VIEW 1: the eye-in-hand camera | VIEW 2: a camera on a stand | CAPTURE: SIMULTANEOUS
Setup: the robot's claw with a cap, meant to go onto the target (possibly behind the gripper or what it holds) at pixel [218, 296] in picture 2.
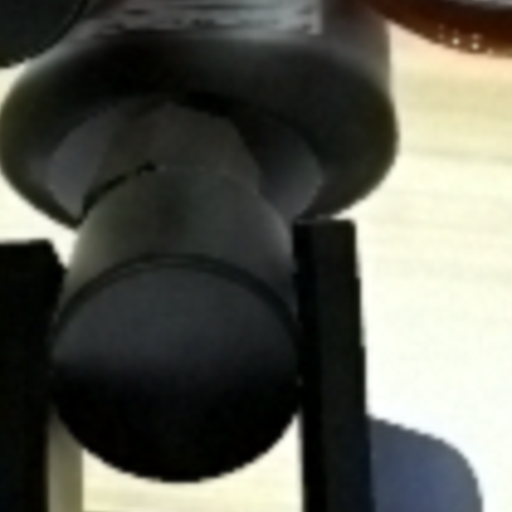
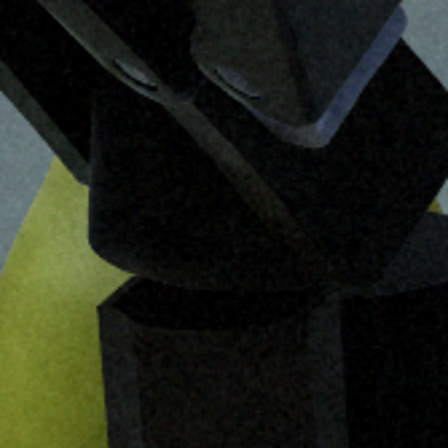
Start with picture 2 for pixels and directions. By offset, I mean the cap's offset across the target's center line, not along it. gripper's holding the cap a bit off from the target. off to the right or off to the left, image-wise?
to the right
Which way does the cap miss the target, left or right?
right
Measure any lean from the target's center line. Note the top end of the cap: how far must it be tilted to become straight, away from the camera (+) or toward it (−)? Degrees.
2°
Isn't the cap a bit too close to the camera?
Yes
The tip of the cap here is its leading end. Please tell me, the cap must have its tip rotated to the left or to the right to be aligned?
To the right.
